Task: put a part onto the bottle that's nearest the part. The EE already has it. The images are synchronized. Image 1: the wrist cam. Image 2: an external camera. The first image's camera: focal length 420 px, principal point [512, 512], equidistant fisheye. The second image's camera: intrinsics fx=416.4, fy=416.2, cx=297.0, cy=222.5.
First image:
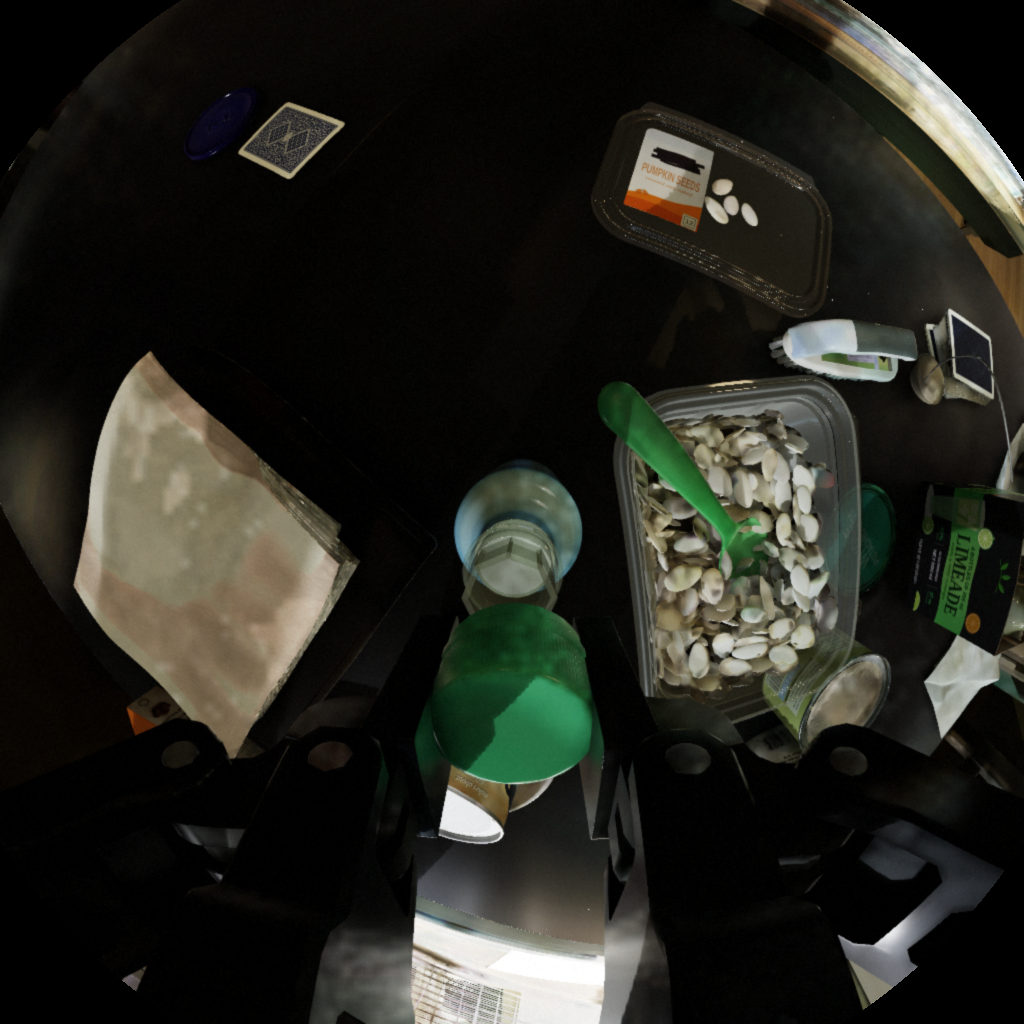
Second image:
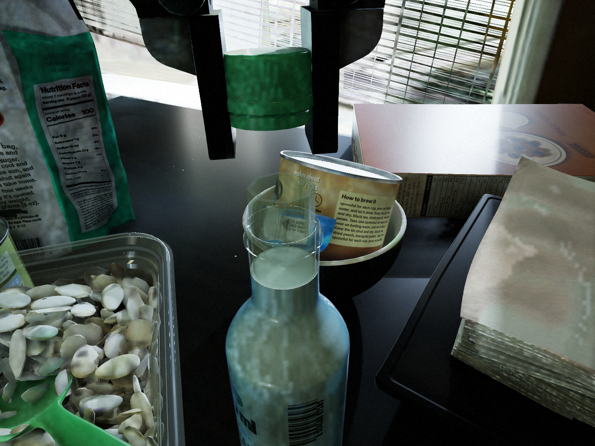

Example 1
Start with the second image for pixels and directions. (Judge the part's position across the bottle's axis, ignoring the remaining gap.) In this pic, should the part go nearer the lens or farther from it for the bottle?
Nearer

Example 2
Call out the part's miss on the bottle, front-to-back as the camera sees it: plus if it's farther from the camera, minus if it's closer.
+5 mm

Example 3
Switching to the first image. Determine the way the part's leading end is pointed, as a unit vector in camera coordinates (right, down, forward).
[0.03, -0.26, 0.97]

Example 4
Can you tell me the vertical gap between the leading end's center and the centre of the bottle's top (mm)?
19

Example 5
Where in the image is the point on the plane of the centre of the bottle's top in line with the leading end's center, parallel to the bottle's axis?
[517, 620]

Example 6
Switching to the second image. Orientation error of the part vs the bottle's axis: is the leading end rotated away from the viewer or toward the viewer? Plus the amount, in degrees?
6 degrees toward

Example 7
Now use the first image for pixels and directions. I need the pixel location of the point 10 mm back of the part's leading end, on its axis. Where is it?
[513, 699]

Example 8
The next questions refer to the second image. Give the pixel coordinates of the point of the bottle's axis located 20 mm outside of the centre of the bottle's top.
[278, 122]

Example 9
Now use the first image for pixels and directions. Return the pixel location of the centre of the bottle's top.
[509, 598]

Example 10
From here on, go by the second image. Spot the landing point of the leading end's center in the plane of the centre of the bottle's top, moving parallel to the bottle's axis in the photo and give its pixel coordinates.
[274, 179]

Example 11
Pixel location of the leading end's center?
[271, 119]

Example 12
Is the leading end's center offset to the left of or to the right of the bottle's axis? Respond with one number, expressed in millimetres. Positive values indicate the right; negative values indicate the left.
-2

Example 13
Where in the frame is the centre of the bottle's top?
[281, 186]

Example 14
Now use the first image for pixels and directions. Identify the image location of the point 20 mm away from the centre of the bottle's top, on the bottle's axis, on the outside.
[503, 639]

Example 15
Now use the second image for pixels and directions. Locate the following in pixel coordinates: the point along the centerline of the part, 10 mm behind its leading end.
[268, 83]

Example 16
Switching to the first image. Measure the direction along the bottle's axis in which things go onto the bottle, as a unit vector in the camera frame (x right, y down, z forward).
[0.04, -0.16, 0.99]

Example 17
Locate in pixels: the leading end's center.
[514, 663]

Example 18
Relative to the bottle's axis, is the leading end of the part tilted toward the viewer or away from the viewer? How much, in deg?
6 degrees toward

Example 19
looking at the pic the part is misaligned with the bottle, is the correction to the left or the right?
to the left

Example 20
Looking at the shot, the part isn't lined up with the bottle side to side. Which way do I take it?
Left
